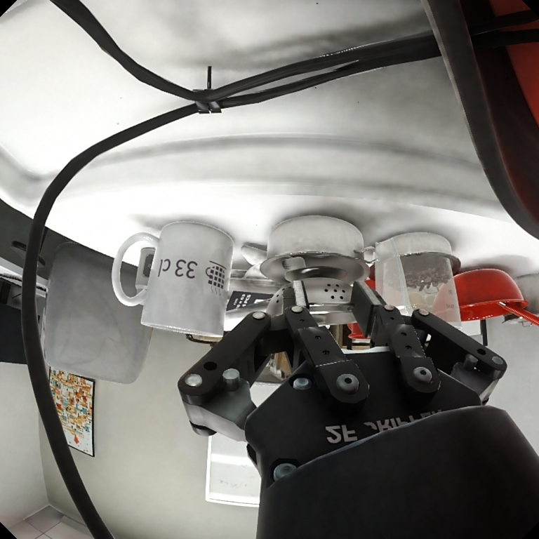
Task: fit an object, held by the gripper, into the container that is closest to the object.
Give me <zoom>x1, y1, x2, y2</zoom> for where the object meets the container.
<zoom>220, 200, 390, 370</zoom>
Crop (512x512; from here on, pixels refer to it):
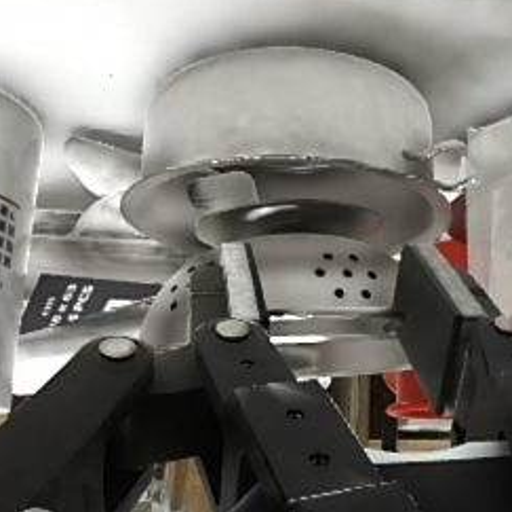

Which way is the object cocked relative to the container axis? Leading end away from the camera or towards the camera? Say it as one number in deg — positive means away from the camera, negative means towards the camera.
-2

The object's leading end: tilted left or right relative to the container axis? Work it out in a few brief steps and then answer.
Leading end at (288, 227)
30 mm back along its center line: (290, 327)
If it were straight, that would be at (285, 327)
The difference has a component of 5.9 px right
At about 3.45 px/mm, that's 5.9 / 3.45 = 1.7 mm
Its tail end leans asin(1.7 / 30) = 3° that way, so its leading end points left
Answer: left

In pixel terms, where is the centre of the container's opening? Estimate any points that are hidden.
(286, 222)

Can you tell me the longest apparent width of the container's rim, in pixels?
299

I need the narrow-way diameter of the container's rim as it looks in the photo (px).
97

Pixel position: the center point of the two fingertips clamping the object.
(321, 283)

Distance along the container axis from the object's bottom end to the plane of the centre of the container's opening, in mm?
2.0 mm

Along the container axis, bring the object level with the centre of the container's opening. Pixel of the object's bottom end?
(288, 221)

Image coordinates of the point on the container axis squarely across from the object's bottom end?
(286, 229)
